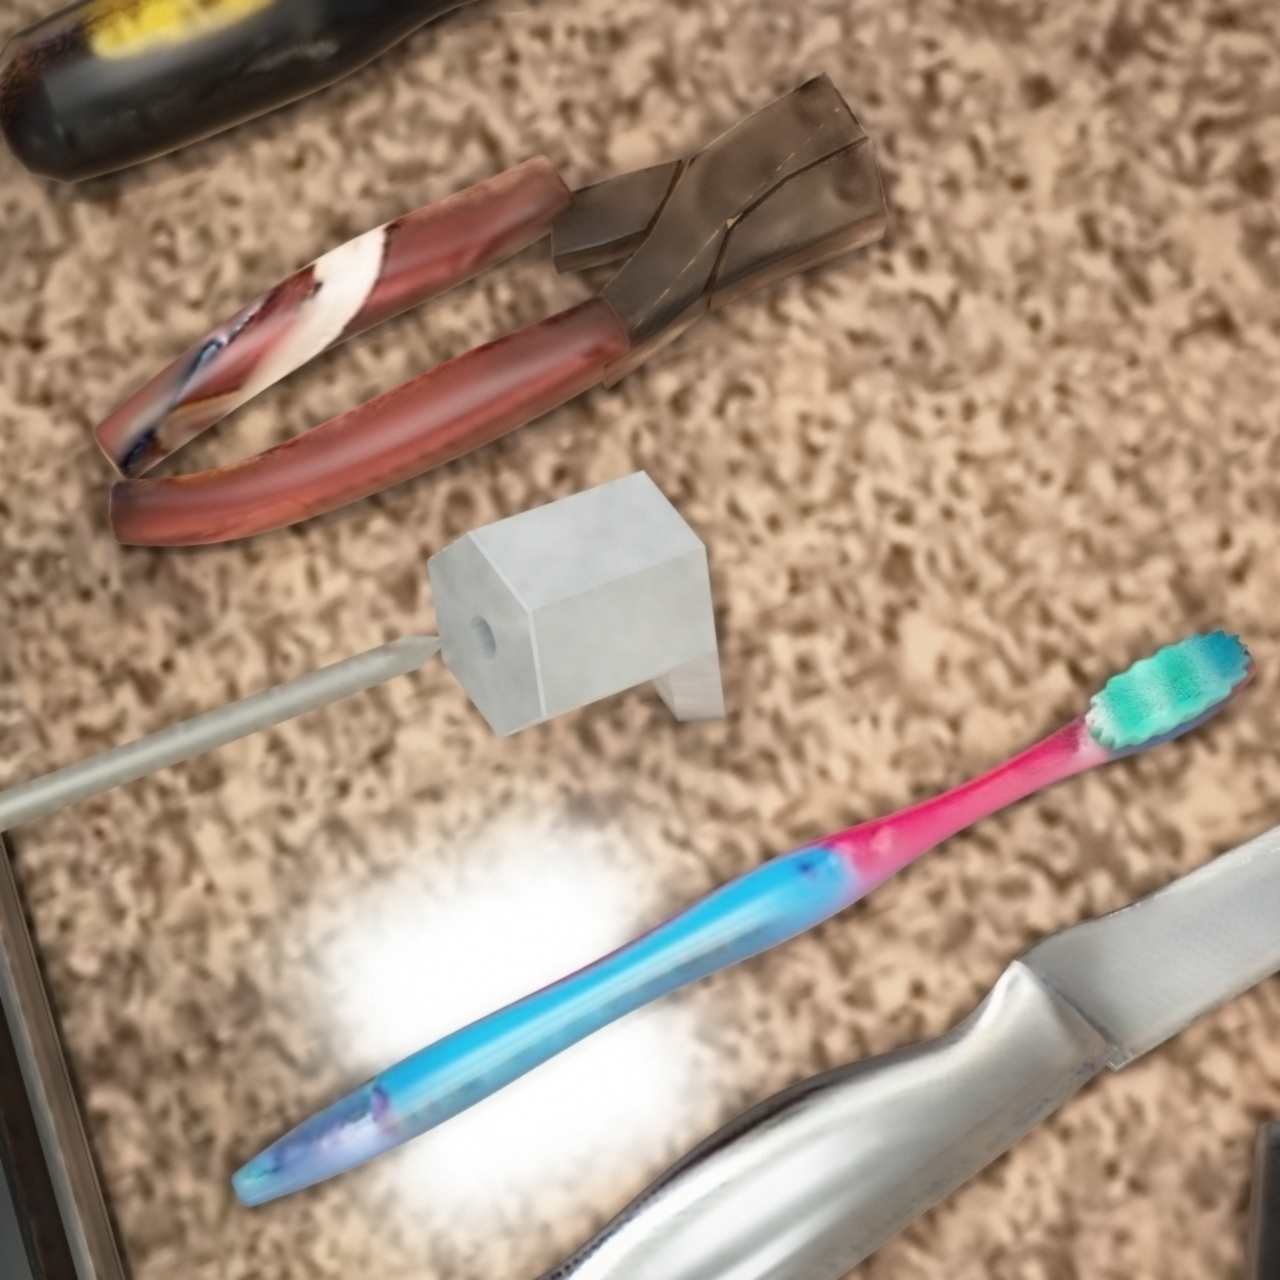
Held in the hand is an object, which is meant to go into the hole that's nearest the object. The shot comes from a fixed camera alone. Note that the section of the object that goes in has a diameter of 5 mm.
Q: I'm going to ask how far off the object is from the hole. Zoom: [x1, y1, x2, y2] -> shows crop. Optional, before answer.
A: [210, 470, 520, 780]
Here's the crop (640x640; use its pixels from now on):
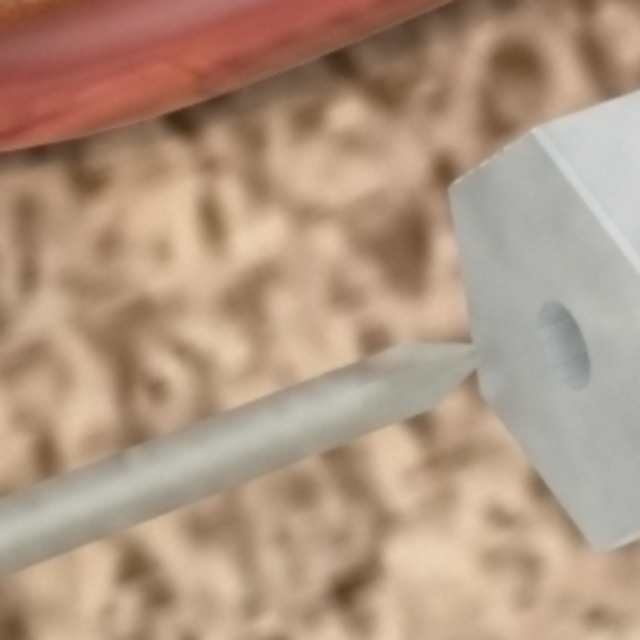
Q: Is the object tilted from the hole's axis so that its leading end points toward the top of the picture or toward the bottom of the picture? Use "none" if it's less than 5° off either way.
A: none
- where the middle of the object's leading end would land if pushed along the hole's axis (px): (537, 330)
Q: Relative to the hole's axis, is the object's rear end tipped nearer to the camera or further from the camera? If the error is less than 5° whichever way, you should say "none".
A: further
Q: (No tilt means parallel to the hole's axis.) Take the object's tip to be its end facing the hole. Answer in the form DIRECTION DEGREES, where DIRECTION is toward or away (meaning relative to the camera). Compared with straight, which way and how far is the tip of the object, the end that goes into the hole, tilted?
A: toward 6.6
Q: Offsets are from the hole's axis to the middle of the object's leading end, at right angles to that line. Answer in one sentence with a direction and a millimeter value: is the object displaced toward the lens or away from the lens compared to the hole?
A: It is displaced 3.3 mm away from the lens.
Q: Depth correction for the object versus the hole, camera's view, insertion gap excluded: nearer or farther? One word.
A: nearer
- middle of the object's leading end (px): (477, 352)
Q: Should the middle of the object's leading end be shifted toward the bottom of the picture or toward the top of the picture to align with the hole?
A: down
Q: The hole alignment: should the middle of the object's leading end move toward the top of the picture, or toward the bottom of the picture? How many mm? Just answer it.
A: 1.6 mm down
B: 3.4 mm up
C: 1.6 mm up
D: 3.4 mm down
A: A
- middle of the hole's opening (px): (564, 345)
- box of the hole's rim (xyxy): [539, 299, 590, 390]
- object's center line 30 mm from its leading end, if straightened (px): (89, 496)
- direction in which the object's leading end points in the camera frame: [0.86, -0.35, 0.37]
